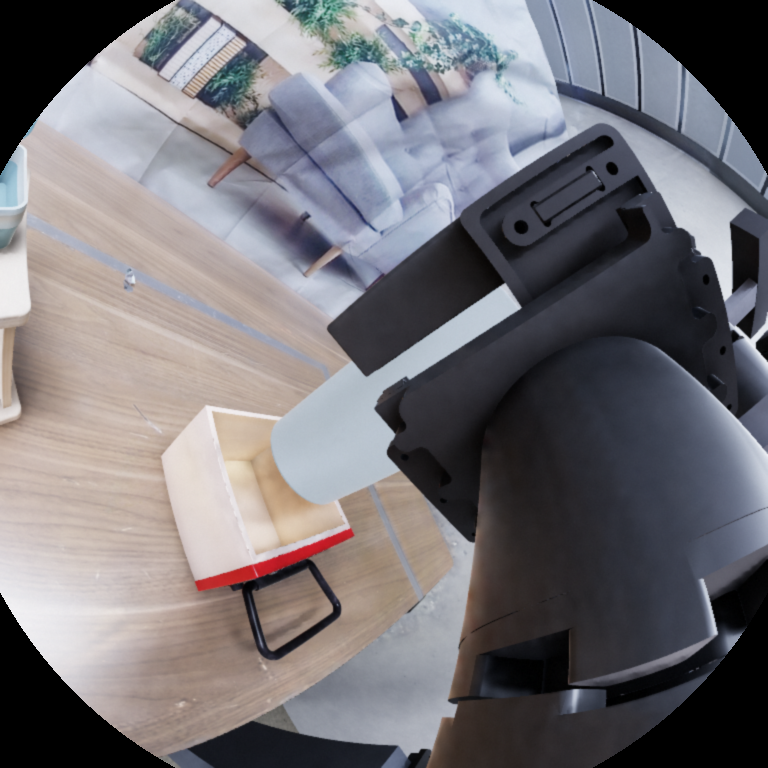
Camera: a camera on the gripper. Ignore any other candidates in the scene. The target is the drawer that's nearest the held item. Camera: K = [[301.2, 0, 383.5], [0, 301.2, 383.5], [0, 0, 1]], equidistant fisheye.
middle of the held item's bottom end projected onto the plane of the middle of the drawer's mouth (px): [285, 473]
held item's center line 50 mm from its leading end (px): [357, 428]
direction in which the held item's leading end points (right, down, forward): [-0.81, 0.54, 0.21]
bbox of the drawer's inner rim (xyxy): [211, 410, 344, 555]
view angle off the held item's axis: 57.5°

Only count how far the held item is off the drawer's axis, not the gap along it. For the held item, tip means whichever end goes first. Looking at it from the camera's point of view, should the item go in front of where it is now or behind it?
front

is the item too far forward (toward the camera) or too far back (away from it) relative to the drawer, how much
too far back, 5.3 mm
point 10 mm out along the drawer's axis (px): [290, 470]
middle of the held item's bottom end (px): [305, 461]
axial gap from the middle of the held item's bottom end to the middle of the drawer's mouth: 23.1 mm
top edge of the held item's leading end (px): [280, 420]

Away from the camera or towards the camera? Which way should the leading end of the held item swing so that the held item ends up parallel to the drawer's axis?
away

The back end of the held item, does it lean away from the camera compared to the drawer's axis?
yes
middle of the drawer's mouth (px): [282, 475]
